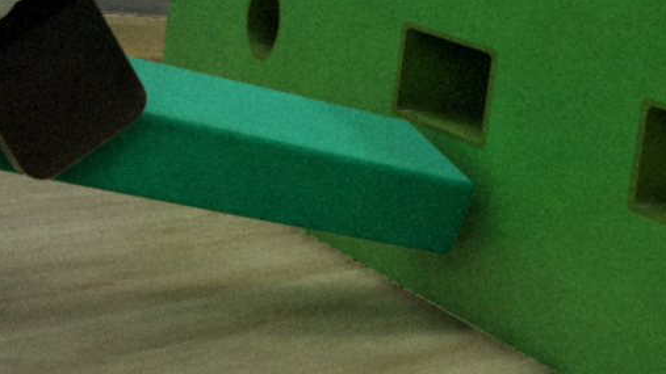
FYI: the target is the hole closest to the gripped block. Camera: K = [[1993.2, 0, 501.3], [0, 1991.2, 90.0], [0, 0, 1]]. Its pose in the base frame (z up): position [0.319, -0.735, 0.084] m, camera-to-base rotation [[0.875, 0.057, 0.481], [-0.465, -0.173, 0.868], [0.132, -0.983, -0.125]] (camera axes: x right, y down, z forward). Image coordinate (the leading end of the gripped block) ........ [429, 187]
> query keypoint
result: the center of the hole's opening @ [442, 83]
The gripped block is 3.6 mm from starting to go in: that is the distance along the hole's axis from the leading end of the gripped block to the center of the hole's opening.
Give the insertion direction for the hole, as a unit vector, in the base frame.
[1.00, 0.05, 0.00]
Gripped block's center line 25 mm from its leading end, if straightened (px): [302, 184]
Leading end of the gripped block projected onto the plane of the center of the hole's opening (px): [447, 188]

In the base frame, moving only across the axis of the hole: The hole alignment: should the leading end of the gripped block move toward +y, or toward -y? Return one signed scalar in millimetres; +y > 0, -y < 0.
7

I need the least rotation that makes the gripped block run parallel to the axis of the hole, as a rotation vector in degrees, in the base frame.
[0, -9, 0]

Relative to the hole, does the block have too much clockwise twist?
Yes.
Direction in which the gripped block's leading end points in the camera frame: [0.82, 0.21, 0.54]

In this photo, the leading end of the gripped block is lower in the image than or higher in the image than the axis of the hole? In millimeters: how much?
19 mm lower

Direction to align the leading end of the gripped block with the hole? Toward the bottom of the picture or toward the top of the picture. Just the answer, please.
Up

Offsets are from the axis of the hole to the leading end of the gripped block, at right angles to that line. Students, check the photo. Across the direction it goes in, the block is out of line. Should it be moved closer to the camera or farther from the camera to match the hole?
Farther

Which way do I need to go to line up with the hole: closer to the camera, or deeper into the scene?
Deeper into the scene.

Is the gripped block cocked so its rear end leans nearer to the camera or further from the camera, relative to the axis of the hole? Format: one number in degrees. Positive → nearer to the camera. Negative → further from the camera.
2

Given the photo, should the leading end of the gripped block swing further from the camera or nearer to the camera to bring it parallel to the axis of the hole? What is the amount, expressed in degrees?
2° nearer
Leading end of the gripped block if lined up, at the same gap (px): [424, 82]

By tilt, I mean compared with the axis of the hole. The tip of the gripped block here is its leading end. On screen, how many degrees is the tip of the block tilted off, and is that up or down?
9°, down

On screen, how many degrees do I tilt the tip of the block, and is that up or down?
9°, up

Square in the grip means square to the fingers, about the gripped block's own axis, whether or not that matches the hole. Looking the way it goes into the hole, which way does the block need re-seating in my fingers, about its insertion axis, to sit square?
Counterclockwise

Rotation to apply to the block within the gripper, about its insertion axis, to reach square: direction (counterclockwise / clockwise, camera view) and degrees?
counterclockwise, 13°

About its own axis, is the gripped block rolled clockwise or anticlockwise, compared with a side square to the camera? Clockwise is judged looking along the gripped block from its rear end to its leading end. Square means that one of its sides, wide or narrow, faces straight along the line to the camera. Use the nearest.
Clockwise
